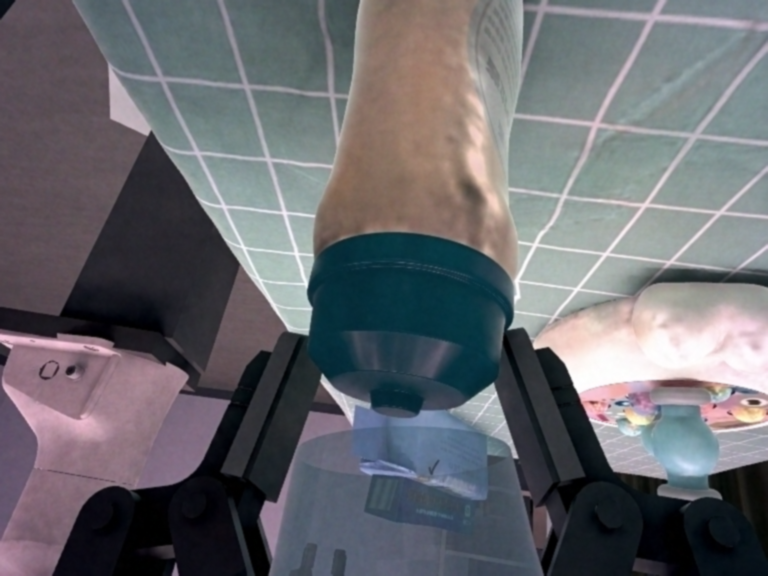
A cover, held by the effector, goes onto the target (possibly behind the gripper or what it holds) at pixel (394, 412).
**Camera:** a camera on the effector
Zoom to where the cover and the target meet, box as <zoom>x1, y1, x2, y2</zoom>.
<zoom>200, 236, 540, 576</zoom>
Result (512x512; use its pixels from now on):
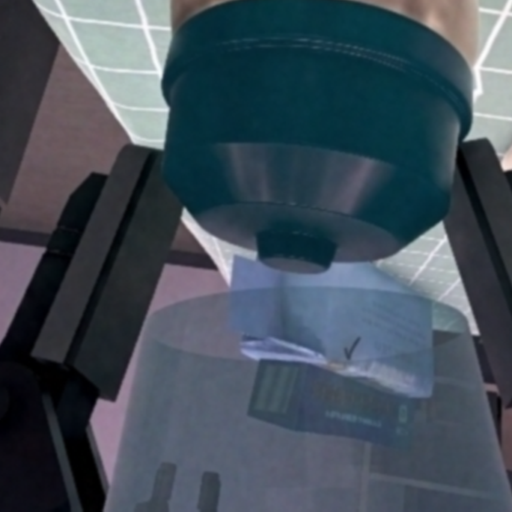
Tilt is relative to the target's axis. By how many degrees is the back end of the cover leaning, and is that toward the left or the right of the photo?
9°, toward the right.
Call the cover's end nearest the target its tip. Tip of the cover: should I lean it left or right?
Right.
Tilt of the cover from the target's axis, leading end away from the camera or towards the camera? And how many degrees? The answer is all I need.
away, 5°
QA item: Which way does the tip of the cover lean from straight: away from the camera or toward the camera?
The tip leans 5° away from the camera.
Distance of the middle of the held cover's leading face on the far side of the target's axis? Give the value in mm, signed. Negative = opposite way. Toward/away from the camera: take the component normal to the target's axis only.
9
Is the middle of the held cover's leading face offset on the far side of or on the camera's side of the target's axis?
far side
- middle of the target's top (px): [292, 266]
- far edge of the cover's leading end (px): [300, 362]
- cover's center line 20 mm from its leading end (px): [307, 484]
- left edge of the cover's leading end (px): [144, 330]
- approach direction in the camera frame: [0.15, -0.88, 0.45]
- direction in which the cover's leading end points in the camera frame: [0.00, -0.85, 0.52]
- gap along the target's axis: 7 mm
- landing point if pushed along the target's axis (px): [311, 282]
